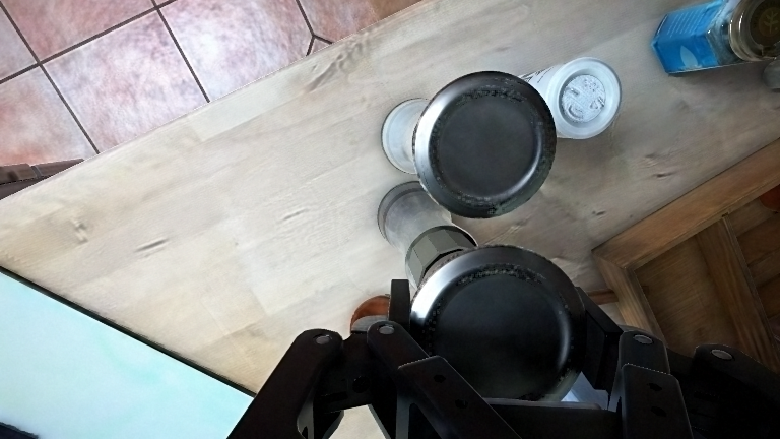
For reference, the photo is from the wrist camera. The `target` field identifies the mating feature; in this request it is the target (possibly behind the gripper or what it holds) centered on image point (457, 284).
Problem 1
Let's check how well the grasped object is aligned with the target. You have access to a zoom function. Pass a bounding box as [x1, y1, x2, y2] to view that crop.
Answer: [360, 169, 630, 439]
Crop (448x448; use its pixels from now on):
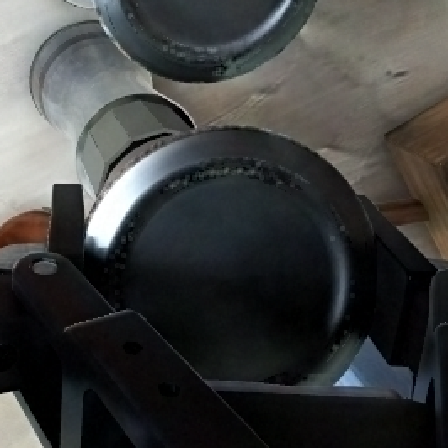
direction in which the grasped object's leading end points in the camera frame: [0.01, -0.03, 1.00]
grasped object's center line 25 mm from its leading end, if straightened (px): [205, 256]
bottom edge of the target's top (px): [160, 253]

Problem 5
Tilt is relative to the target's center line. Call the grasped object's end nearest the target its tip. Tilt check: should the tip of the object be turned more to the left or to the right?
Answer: left

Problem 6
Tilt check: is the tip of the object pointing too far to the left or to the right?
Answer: right
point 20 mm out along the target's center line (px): [180, 218]

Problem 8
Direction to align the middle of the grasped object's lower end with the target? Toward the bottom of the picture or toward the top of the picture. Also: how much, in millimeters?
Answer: up, 0.7 mm
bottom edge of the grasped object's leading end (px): [177, 298]
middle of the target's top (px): [163, 192]

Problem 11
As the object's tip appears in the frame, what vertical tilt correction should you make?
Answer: Tip tilted up

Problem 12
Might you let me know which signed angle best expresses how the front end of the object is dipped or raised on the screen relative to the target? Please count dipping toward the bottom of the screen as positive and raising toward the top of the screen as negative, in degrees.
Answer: +12°
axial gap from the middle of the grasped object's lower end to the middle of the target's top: 17.2 mm
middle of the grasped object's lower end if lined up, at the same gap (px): [178, 214]
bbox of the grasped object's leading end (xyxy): [96, 134, 260, 298]
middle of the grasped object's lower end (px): [178, 216]
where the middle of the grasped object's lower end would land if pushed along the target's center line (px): [163, 194]
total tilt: 13°
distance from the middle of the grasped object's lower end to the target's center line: 0.7 mm
